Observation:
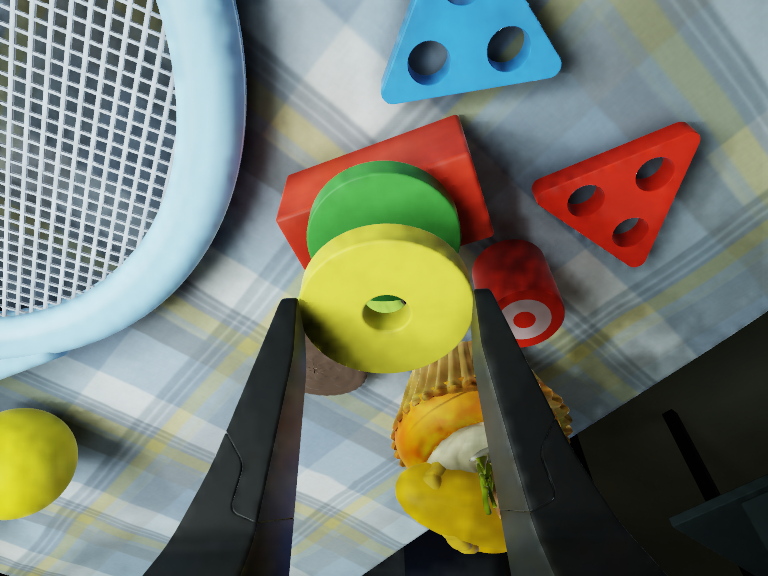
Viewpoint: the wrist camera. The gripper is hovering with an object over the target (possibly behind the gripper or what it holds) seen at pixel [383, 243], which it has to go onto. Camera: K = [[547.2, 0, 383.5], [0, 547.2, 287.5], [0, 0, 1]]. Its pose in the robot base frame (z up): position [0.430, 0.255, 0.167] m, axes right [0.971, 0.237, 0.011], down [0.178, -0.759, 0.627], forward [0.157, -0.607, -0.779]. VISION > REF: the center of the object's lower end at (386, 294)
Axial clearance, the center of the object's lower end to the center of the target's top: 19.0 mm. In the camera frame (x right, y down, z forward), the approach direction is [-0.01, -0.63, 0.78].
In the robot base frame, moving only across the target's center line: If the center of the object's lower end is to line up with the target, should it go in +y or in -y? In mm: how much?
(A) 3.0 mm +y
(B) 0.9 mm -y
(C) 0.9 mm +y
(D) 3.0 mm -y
A
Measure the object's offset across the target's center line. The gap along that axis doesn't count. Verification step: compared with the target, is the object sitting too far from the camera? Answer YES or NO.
YES
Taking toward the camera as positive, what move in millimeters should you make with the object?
3.2 mm
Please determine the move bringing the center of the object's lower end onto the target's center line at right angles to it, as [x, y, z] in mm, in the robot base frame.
[-1.1, 3.0, 0.0]
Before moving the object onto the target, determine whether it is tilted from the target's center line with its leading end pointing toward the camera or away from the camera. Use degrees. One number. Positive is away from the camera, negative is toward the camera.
0.3
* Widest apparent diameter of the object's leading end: 169 px
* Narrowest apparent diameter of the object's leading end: 131 px
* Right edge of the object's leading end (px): (470, 292)
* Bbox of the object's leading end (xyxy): [301, 222, 470, 354]
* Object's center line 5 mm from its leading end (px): (386, 306)
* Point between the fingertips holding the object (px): (379, 300)
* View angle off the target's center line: 34.2 degrees
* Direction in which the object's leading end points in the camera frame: [-0.01, -0.62, 0.78]
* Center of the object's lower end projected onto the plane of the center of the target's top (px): (385, 252)
